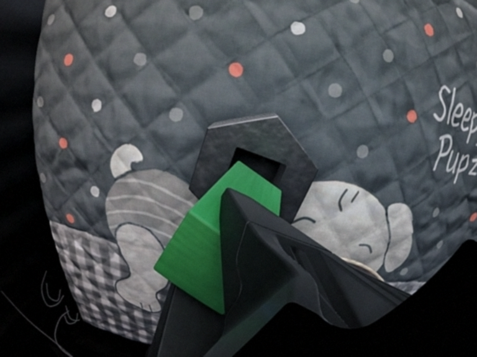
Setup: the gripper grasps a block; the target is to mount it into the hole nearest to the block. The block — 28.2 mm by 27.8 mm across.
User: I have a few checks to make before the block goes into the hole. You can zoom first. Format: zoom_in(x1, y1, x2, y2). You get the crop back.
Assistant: zoom_in(90, 107, 340, 357)
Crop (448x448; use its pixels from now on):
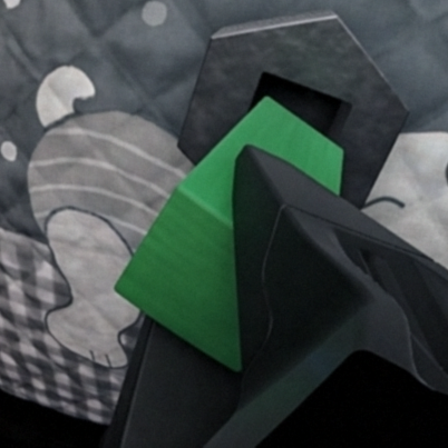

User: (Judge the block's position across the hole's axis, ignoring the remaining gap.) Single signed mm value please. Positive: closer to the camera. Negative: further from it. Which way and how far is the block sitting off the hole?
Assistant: -6.2

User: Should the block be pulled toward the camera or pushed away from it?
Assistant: pulled

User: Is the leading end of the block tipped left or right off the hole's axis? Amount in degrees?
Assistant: Right, 8°

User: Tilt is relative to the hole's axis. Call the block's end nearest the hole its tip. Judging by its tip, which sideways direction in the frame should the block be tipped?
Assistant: Left

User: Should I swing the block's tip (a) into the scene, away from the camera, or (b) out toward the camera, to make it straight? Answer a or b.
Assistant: b

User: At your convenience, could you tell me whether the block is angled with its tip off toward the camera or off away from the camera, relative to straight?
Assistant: Away

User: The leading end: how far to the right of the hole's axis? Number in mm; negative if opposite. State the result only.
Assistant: -3.4

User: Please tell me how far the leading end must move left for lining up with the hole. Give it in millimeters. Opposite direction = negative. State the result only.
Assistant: -3.4

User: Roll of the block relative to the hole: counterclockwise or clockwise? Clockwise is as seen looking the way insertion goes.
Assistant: Clockwise
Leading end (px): (279, 158)
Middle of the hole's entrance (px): (291, 129)
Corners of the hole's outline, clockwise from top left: (262, 70), (353, 104), (317, 183), (232, 154)
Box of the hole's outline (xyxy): [232, 70, 353, 183]
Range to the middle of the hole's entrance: 13.7 cm
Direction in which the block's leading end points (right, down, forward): [0.20, -0.27, 0.94]
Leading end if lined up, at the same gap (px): (291, 139)
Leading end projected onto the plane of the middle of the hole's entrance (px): (280, 147)
